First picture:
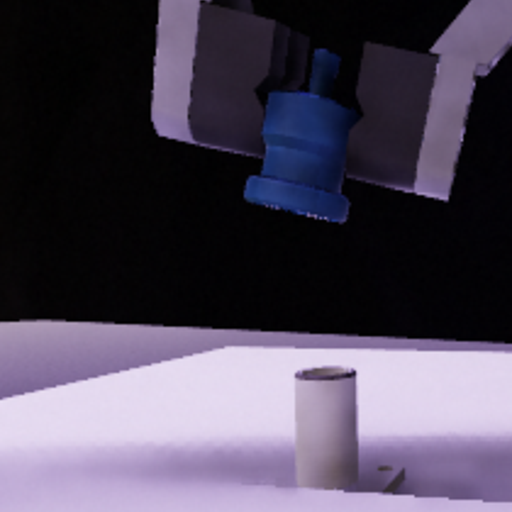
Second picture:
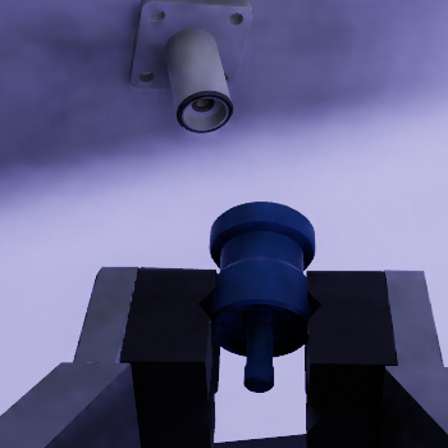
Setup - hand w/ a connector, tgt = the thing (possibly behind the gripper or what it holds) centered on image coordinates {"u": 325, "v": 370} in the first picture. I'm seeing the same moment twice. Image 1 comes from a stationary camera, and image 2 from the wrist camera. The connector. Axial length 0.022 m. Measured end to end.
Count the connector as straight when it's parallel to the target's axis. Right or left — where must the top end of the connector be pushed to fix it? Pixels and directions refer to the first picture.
It must be pushed to the left.
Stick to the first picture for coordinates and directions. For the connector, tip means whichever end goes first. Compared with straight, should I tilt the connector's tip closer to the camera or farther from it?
Closer to the camera.
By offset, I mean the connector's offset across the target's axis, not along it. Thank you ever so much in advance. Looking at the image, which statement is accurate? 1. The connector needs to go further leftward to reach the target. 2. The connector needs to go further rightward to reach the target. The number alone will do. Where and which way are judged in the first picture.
2
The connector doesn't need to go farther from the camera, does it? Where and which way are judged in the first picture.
No, it doesn't.
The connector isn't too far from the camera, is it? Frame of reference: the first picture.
Yes, it is.
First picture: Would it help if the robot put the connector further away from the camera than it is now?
No
